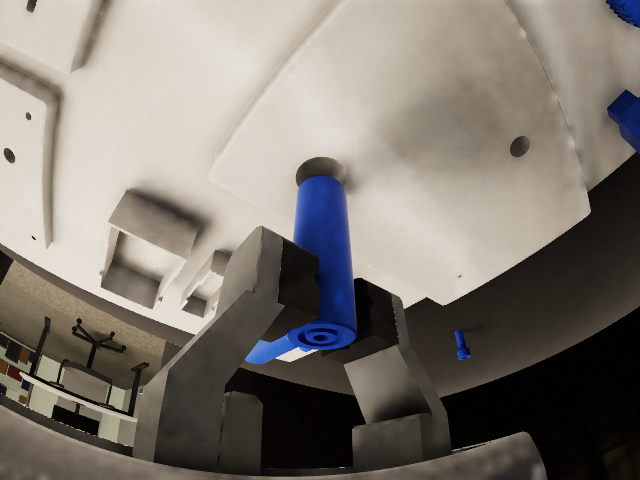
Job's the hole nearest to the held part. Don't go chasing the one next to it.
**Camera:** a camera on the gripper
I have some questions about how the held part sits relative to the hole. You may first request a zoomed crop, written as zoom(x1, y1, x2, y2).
zoom(180, 100, 430, 350)
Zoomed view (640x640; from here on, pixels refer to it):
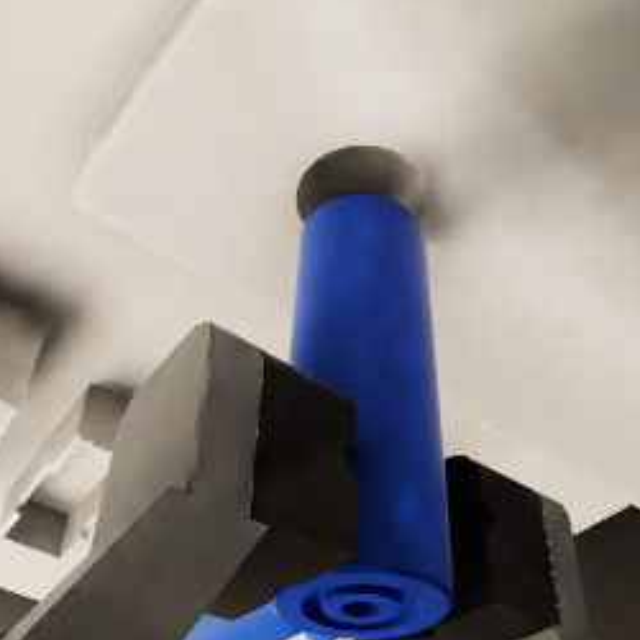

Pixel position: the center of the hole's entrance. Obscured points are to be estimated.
[361, 200]

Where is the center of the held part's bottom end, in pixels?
[362, 242]

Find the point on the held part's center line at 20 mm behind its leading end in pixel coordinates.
[362, 359]

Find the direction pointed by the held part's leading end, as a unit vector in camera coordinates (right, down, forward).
[0.01, -0.74, 0.67]

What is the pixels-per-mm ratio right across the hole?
7.7

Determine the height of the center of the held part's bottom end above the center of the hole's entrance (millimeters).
4.3

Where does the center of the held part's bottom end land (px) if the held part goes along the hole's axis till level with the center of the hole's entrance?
[361, 222]

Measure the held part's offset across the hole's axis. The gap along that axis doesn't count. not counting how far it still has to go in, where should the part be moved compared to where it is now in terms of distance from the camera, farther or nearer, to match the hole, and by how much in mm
nearer, 3.5 mm

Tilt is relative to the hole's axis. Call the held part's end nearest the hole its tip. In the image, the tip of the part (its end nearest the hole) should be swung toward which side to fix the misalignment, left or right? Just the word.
left
